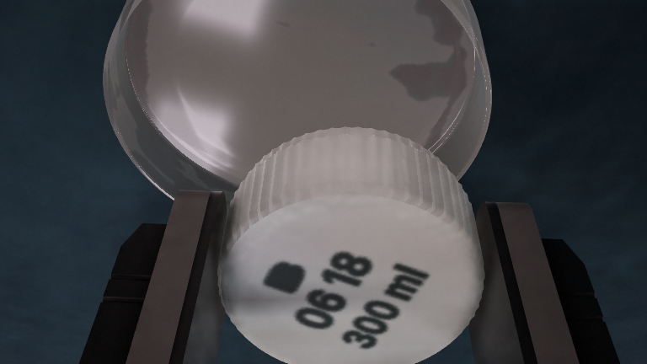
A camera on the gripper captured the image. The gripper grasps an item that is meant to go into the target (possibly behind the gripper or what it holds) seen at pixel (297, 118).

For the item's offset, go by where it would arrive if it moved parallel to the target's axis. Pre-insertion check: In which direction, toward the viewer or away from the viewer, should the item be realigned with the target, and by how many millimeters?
Toward the viewer, 18.0 mm
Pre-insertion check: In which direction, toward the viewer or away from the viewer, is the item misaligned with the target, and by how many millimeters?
Away from the viewer, 18.0 mm
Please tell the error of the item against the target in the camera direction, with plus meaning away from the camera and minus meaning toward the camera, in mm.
+18.0 mm
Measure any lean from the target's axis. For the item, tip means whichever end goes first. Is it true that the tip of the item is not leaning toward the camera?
Yes
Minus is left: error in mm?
9.4 mm
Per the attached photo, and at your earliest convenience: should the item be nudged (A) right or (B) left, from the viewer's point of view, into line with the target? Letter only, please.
B
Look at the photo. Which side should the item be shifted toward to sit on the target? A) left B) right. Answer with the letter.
A
